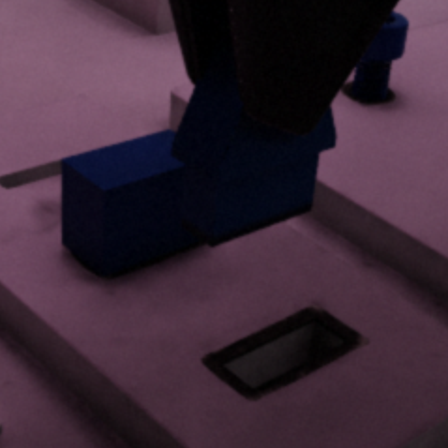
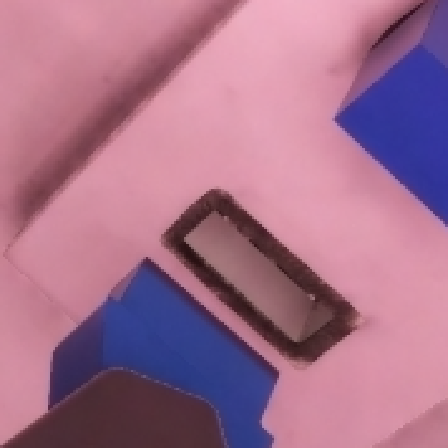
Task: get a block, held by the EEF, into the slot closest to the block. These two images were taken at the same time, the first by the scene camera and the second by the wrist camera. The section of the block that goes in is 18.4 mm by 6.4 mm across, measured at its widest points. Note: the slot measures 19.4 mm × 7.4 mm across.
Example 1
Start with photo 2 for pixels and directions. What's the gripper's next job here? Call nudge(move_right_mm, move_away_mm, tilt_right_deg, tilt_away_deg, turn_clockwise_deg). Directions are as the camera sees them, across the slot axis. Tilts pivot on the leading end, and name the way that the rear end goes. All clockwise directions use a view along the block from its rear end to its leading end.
nudge(3.3, 6.6, -1, 0, 1)
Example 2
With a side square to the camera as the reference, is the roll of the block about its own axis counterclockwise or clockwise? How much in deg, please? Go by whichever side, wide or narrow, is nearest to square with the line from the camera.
clockwise, 17 degrees
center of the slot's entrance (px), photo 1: (285, 351)
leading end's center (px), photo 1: (248, 218)
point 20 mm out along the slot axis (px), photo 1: (299, 237)
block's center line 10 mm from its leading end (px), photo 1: (255, 153)
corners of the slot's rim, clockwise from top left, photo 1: (219, 362), (315, 316), (348, 340), (252, 389)
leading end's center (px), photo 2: (195, 330)
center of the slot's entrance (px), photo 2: (257, 279)
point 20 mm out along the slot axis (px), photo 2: (206, 376)
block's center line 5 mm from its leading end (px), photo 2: (181, 358)
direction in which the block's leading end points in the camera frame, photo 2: [0.38, -0.47, 0.80]
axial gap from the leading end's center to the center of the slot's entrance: 22.1 mm
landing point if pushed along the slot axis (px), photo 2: (253, 226)
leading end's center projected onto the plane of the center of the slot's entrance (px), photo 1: (236, 345)
